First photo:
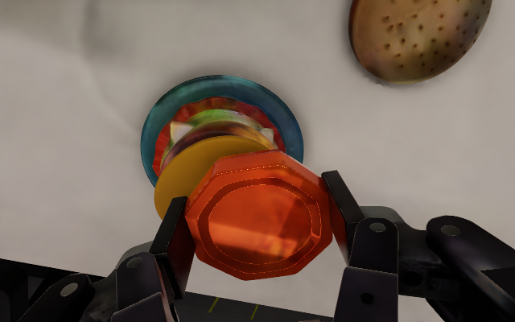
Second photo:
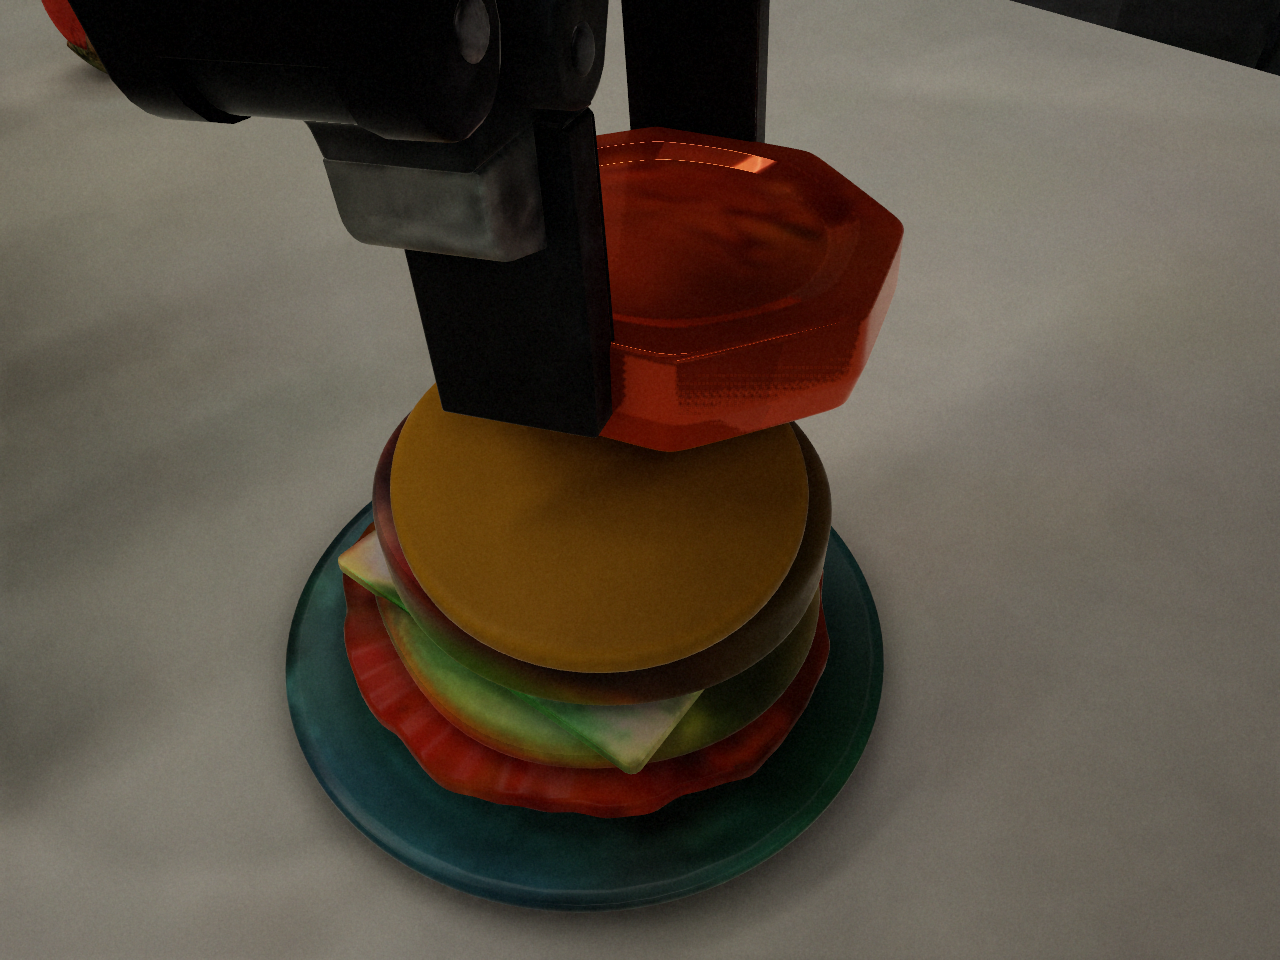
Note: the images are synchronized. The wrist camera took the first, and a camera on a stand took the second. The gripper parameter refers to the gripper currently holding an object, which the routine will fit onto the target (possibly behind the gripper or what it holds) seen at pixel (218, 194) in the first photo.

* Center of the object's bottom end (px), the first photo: (259, 208)
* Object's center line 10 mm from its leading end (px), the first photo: (260, 222)
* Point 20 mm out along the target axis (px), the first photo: (214, 220)
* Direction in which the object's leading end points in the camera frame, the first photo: [-0.03, -0.48, 0.88]
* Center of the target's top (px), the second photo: (592, 455)
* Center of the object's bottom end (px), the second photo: (663, 312)
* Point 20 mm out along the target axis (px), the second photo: (590, 339)
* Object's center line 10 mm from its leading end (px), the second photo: (665, 252)
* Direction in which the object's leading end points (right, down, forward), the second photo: [-0.01, 0.74, 0.68]
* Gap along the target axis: 12.7 mm
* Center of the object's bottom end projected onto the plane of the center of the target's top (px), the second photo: (660, 381)
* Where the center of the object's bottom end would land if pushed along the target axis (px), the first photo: (258, 192)
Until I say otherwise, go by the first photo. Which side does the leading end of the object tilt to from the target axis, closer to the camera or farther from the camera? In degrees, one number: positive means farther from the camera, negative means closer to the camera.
0
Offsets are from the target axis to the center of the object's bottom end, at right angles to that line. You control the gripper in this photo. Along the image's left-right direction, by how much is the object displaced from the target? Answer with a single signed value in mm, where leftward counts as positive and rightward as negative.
-20.5 mm
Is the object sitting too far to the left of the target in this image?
No
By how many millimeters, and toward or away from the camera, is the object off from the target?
2.1 mm toward the camera.
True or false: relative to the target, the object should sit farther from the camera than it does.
True
